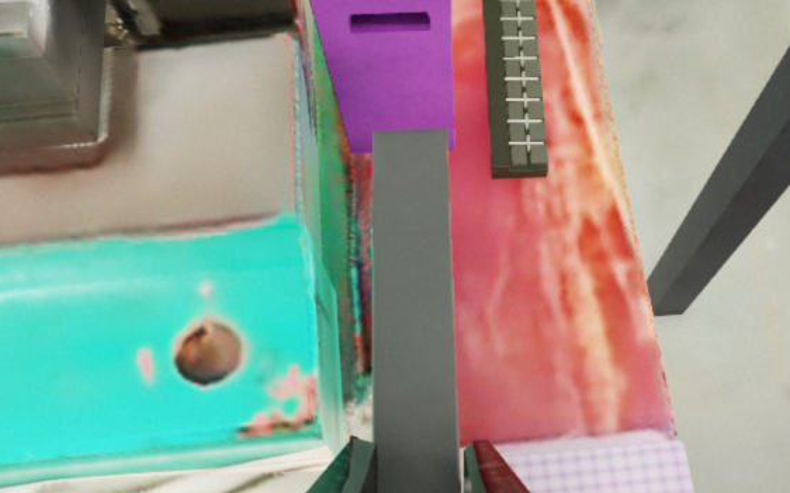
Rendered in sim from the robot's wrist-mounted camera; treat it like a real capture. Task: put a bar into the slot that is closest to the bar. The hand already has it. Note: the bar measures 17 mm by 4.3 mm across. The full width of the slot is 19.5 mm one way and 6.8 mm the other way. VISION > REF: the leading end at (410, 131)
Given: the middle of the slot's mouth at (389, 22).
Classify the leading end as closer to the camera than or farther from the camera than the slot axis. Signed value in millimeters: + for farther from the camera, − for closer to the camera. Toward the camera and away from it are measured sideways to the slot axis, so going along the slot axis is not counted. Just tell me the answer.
1

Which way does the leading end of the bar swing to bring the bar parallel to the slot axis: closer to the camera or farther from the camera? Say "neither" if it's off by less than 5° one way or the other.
neither

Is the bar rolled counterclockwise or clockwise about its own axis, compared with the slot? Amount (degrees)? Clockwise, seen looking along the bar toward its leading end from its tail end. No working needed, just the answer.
1° clockwise

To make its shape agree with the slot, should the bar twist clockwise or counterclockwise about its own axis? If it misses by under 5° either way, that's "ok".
ok

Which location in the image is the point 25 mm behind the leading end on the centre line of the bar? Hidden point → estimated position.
(412, 231)

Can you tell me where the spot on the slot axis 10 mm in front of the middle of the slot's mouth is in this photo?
(389, 57)

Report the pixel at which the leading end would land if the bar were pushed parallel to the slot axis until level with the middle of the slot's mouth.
(409, 26)
